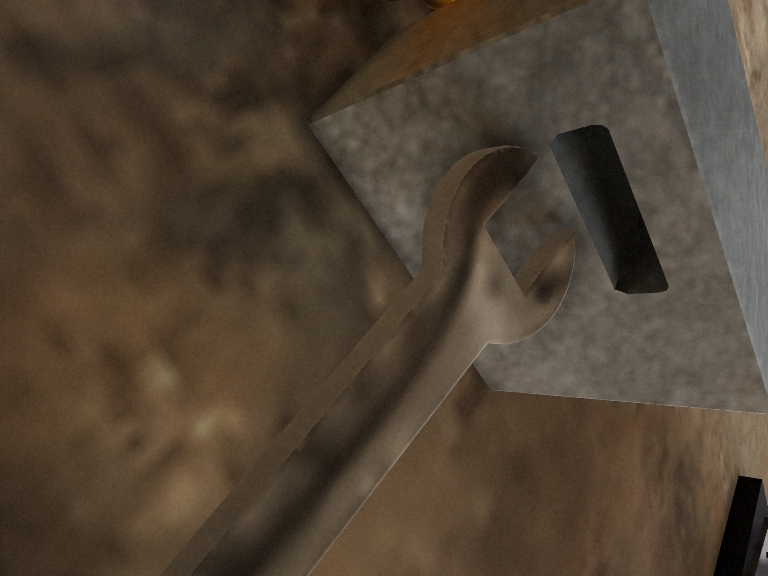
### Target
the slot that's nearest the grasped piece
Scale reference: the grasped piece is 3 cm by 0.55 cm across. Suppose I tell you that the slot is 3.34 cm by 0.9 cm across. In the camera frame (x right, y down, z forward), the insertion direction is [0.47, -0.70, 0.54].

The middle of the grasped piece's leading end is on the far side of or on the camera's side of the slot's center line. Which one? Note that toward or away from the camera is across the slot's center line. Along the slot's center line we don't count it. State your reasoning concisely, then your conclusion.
Leading end at (545, 195), slot at (611, 219)
Gap along the axis ≈ 1.1 mm
Pushed straight in, it lands at (547, 191)
Its miss has a component of 3.4 px towards the camera
Scale that way ≈ 4.89 px/mm
Offset = 3.4 / 4.89 = 0.7 mm
Answer: camera's side

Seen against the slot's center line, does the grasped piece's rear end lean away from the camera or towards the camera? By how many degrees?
7° away

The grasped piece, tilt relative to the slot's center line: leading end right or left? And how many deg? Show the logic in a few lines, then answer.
Leading end at (545, 195)
50 mm back along its center line: (349, 444)
If it were straight, that would be at (407, 467)
The difference has a component of 69.1 px left
At about 8.37 px/mm, that's 69.1 / 8.37 = 8.3 mm
Its rear end leans asin(8.3 / 50) = 10° that way, so its leading end points right
Answer: 10° right

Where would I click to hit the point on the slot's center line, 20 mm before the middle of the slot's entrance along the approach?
(576, 310)

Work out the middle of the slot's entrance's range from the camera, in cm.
9.4 cm

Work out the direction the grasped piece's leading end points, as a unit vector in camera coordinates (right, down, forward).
[0.61, -0.69, 0.38]

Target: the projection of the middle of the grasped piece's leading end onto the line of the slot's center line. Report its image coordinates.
(610, 223)
